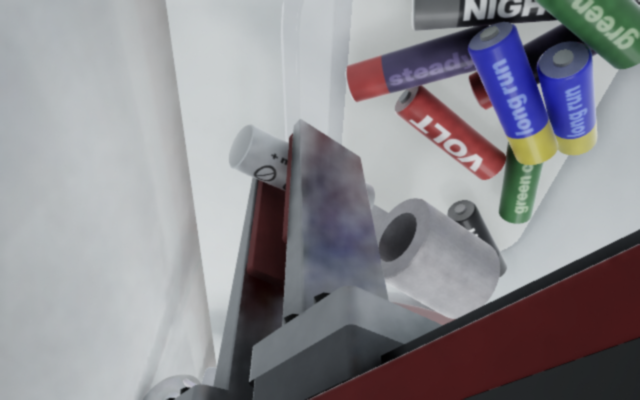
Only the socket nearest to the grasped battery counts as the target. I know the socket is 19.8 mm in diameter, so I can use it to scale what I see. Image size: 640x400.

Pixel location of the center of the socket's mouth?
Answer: x=396, y=236
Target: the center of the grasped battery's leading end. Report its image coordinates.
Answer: x=365, y=203
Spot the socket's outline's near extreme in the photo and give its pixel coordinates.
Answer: x=409, y=245
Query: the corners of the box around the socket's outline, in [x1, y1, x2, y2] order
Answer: [378, 212, 416, 261]
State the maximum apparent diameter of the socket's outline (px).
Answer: 55 px
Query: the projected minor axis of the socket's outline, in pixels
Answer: 29 px
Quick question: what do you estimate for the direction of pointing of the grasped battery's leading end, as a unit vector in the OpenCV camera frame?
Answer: [0.78, 0.34, 0.53]
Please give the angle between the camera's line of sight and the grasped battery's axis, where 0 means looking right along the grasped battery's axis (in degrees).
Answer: 52°
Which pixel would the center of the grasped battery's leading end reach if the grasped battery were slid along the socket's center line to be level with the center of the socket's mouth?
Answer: x=399, y=225
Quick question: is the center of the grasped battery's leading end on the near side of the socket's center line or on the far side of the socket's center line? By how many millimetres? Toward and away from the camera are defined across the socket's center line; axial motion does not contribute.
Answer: far side, 3 mm
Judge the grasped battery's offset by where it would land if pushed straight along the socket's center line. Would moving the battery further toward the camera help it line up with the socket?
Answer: Yes
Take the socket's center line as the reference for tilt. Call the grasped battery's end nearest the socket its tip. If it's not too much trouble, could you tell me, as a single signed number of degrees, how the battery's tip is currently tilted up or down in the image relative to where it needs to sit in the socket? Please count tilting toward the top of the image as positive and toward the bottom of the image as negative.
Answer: +6°
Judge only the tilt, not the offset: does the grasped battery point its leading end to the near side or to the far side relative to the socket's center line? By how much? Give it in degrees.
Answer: far side, 13°
